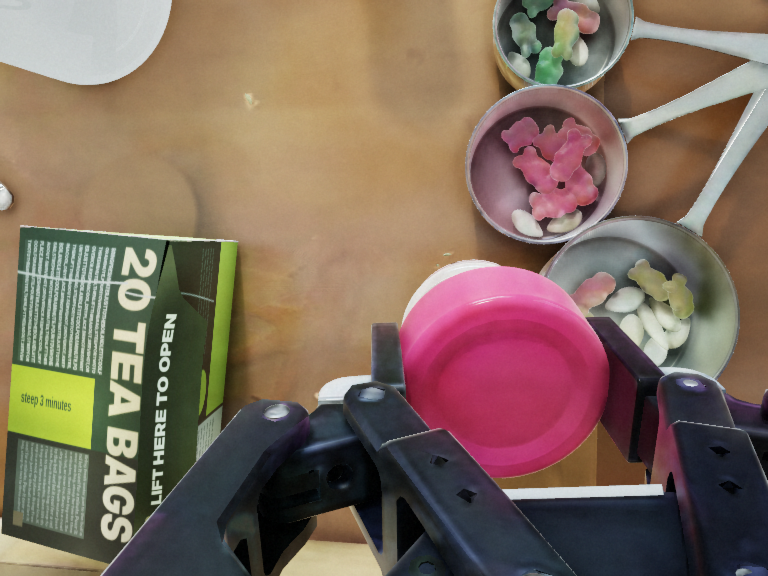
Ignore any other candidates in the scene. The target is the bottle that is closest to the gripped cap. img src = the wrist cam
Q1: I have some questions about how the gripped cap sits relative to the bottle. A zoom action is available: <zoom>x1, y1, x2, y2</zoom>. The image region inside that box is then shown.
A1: <zoom>320, 150, 670, 500</zoom>
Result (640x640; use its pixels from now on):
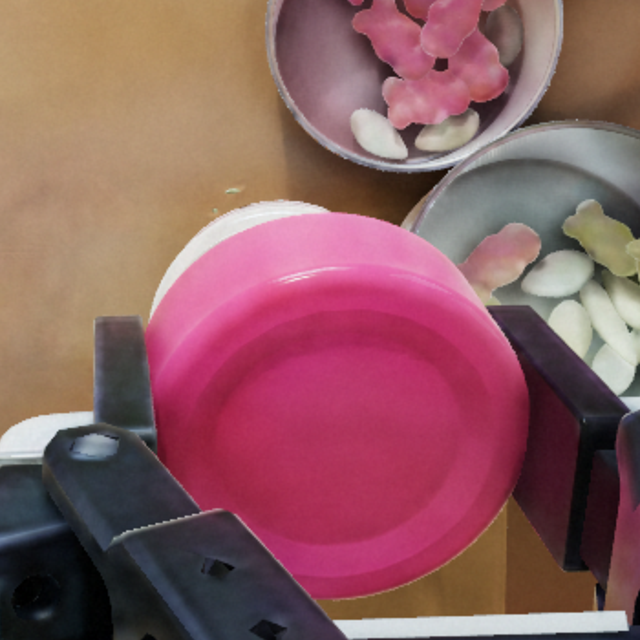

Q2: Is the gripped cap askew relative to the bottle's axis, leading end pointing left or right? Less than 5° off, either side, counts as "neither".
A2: left

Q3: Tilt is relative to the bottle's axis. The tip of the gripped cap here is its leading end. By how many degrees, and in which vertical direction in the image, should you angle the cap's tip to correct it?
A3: 19° down

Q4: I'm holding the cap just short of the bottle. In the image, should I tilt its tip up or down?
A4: Down

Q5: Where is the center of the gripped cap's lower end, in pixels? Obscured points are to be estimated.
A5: (313, 377)

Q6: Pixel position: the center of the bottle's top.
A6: (282, 343)

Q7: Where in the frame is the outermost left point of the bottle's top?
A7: (151, 341)

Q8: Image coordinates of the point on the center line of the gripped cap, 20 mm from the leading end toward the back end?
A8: (339, 450)

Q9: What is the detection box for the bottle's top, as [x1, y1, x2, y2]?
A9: [153, 214, 415, 472]

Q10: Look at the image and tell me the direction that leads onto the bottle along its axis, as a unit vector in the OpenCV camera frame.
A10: [0.13, -0.04, 0.99]

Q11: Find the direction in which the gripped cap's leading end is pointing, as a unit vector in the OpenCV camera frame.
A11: [-0.01, -0.37, 0.93]

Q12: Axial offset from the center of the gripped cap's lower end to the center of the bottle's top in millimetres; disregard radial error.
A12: Unclear when looking along the axis: about 26 to 48 mm. A side view would help.

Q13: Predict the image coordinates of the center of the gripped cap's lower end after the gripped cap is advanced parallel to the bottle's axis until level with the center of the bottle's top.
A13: (303, 343)
